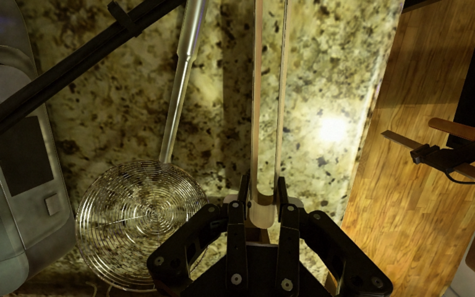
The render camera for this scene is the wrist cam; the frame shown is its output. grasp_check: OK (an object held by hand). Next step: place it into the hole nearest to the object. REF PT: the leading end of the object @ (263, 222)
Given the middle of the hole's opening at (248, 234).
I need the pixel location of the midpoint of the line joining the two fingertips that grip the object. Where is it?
(262, 183)
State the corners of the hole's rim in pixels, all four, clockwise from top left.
(236, 227), (260, 227), (262, 241), (236, 241)
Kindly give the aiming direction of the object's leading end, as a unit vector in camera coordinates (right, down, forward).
[0.00, 0.94, 0.34]
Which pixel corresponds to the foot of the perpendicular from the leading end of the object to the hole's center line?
(249, 223)
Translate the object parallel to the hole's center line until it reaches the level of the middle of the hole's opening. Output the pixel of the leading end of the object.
(261, 233)
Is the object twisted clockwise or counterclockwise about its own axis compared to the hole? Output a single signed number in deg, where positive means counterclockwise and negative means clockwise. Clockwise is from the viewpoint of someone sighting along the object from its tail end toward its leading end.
-20
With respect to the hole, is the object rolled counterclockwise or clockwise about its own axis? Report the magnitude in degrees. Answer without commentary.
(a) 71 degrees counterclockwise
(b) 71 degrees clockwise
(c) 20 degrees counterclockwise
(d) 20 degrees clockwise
d
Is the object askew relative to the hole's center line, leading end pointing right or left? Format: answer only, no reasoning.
right
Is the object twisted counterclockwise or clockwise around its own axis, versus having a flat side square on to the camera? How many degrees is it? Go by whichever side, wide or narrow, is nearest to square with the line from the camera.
clockwise, 11 degrees
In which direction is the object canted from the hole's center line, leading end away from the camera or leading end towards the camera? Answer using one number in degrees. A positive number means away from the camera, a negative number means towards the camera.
0
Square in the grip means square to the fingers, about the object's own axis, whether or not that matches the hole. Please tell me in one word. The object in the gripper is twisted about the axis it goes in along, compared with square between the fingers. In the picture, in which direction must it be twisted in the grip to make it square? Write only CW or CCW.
CCW
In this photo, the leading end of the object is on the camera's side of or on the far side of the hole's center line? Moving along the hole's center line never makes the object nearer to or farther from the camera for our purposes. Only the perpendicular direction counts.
far side
